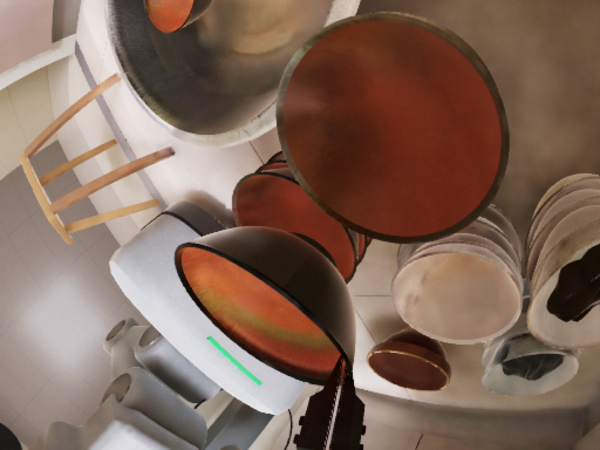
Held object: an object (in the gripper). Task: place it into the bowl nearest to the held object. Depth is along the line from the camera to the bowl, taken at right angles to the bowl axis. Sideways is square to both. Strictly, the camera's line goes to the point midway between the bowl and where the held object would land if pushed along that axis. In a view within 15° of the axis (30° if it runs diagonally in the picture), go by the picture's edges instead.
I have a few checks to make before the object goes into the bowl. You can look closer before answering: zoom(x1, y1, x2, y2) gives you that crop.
zoom(170, 100, 520, 450)
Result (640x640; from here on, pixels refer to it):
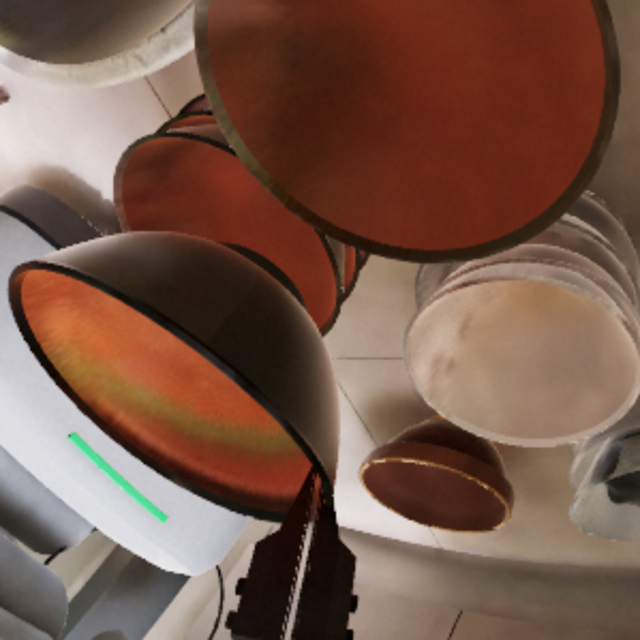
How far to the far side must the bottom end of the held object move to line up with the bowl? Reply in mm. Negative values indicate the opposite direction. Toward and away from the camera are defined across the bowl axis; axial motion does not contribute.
27.3
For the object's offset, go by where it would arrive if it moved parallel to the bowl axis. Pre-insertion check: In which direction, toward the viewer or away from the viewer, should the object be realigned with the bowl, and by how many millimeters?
Away from the viewer, 27.3 mm
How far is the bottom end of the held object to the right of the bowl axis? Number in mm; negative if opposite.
21.2
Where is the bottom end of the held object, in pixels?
(248, 295)
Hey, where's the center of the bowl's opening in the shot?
(214, 255)
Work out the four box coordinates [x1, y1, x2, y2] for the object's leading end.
[193, 241, 309, 342]
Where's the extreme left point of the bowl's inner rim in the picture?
(119, 172)
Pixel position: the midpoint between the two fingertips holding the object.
(320, 463)
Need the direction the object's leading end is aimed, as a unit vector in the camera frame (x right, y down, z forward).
[0.52, -0.57, 0.64]
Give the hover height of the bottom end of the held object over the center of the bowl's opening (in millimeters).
22.8
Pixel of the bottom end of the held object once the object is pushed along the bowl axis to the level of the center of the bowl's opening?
(277, 258)
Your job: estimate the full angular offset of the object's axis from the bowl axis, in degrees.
1
